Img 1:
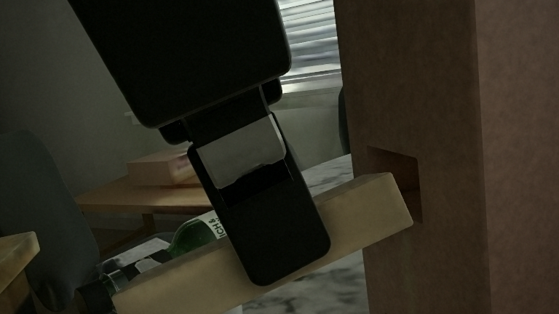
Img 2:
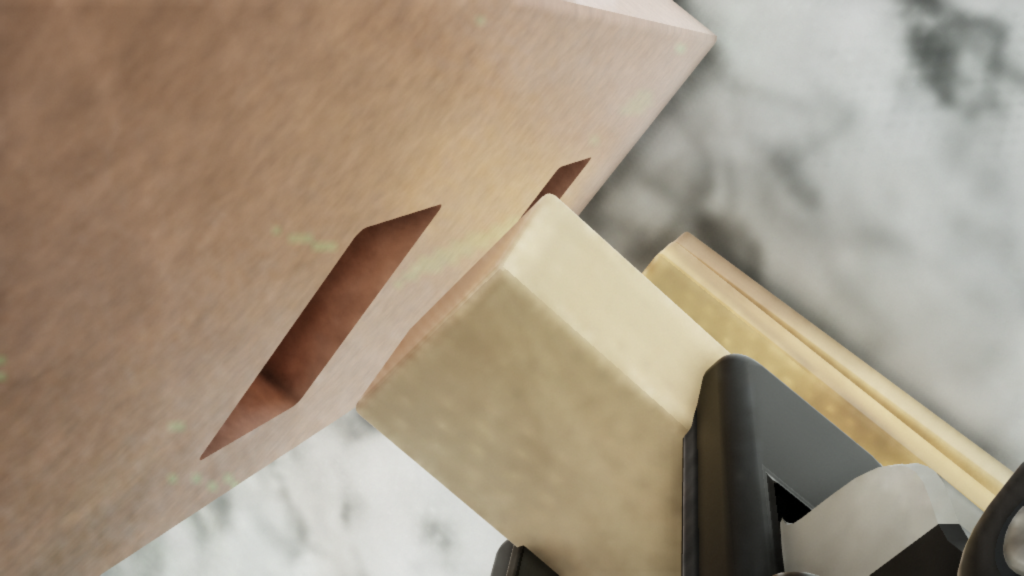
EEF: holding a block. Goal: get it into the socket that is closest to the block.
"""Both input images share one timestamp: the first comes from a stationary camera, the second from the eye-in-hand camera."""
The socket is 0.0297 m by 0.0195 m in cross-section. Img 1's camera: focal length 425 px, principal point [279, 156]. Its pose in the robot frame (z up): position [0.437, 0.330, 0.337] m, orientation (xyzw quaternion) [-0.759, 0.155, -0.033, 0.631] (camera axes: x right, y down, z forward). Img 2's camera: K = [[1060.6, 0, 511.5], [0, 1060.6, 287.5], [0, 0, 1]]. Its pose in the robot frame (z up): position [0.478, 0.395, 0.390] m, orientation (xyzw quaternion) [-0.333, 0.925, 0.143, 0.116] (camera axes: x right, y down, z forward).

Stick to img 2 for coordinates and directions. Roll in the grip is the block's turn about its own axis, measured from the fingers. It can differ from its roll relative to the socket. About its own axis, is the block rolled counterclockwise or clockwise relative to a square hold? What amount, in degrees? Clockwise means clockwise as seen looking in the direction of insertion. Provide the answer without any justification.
counterclockwise, 12.4°

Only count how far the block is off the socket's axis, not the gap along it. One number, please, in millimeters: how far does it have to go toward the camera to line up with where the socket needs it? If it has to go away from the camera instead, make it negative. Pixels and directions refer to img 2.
-4.4 mm

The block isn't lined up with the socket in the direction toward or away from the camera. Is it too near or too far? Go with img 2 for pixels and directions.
Too near

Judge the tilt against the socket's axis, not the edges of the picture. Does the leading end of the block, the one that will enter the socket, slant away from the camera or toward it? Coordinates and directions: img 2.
toward

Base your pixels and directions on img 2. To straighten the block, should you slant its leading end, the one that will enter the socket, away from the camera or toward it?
away

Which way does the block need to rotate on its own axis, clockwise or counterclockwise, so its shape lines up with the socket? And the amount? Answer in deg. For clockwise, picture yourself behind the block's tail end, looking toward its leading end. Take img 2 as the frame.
clockwise, 15.5°
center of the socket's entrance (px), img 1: [392, 181]
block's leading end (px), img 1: [387, 196]
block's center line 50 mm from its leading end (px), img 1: [222, 270]
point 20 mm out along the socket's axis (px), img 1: [333, 195]
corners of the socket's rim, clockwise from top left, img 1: [366, 144], [417, 158], [423, 224], [372, 199]
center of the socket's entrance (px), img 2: [324, 328]
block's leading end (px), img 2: [448, 300]
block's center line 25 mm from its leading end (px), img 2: [639, 466]
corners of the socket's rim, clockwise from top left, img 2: [360, 229], [444, 203], [297, 403], [195, 463]
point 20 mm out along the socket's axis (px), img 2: [475, 462]
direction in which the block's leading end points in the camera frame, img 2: [-0.74, -0.66, -0.13]
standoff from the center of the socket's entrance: 0.0082 m
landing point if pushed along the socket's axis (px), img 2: [385, 245]
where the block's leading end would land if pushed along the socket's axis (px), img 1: [412, 190]

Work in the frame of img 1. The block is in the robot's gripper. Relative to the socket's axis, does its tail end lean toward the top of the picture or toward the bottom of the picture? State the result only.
down

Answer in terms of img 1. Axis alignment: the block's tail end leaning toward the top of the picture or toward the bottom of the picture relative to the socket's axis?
down

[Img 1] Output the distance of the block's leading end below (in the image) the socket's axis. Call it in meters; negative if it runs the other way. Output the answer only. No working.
0.0041
